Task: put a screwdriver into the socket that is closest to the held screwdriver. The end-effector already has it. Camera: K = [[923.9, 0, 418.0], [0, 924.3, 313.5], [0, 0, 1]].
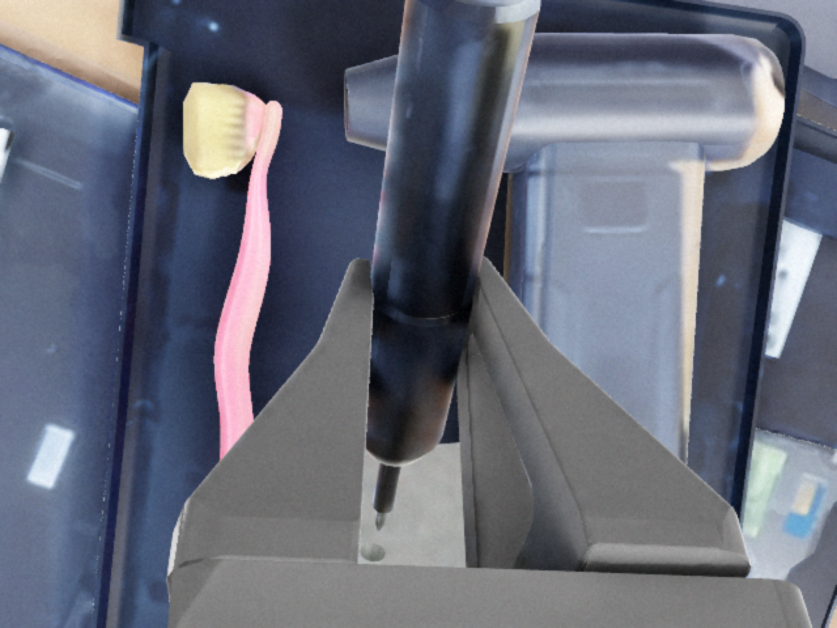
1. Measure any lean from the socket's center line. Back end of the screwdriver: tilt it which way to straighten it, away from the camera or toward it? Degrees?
Away from the camera, 13.8°
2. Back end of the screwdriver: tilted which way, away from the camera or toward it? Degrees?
Toward the camera, 13.8°
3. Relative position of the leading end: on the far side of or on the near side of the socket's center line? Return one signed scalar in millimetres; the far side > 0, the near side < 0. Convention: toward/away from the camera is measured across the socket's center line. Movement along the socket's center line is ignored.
2.0
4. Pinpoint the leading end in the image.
(378, 529)
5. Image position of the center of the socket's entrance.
(372, 552)
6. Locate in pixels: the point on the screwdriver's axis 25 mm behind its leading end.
(390, 462)
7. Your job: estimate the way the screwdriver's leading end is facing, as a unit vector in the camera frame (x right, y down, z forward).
[-0.13, 0.72, 0.68]
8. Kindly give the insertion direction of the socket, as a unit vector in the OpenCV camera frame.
[-0.15, 0.86, 0.48]
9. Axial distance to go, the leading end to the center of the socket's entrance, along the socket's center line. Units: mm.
5.3 mm
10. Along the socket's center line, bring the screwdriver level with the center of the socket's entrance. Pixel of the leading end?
(375, 546)
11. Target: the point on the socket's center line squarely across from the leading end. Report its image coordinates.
(375, 535)
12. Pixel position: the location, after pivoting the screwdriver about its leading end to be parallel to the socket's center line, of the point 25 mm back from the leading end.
(394, 442)
